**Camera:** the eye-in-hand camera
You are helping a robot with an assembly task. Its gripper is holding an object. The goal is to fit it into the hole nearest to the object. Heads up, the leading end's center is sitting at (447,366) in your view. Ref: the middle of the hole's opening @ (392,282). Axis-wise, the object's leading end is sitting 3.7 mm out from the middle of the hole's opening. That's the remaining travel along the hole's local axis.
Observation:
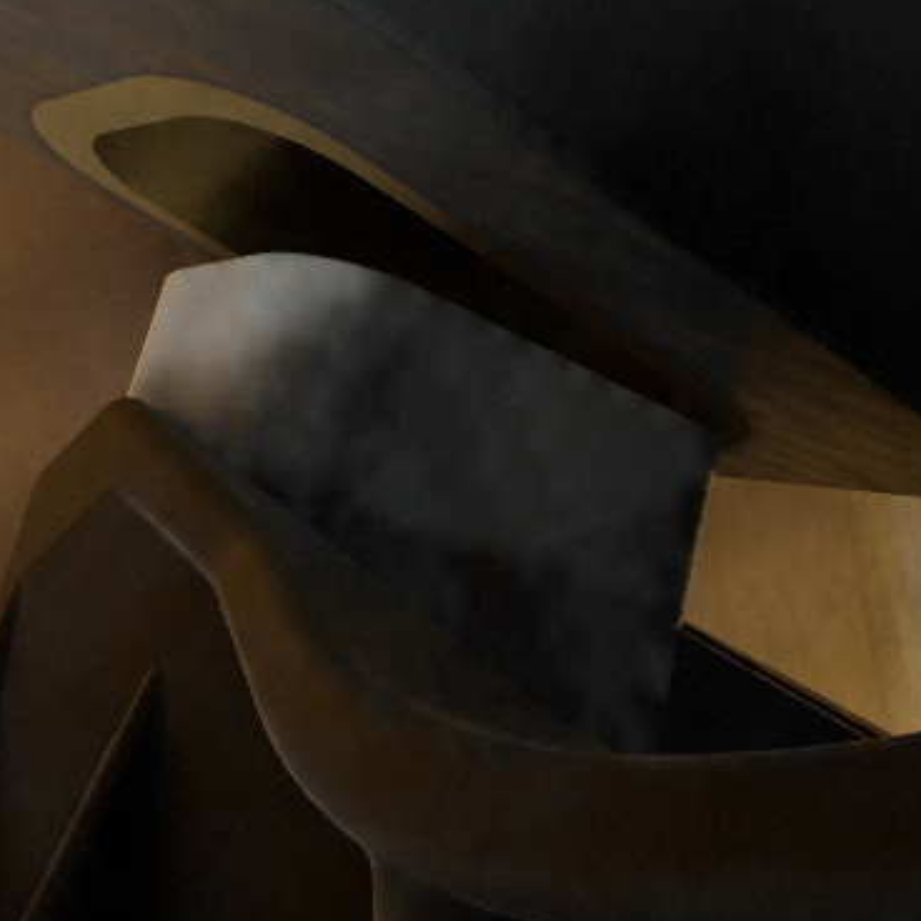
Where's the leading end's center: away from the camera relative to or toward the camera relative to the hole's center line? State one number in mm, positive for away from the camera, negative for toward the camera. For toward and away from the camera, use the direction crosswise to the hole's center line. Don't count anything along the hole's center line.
2.0

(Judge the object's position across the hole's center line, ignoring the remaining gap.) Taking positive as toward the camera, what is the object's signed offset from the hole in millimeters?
-2.0 mm

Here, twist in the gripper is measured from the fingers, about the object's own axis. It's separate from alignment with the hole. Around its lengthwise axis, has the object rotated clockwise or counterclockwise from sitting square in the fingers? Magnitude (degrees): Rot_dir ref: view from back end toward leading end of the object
3° clockwise

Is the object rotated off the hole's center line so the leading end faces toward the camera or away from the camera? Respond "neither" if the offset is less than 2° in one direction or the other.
neither

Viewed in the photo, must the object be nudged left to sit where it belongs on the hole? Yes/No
Yes

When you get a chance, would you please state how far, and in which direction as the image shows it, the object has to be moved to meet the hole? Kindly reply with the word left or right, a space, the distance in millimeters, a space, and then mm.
left 6.3 mm

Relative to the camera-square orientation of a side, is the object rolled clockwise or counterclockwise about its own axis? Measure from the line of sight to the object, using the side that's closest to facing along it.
Clockwise

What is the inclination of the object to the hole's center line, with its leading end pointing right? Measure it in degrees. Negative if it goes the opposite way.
-8

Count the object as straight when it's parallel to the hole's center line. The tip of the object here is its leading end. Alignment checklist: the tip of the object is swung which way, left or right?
left
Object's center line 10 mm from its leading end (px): (413,494)
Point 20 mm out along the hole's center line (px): (283,530)
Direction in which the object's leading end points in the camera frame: [0.25, -0.91, 0.33]
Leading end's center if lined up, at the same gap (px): (372,327)
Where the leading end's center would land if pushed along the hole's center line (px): (466,322)
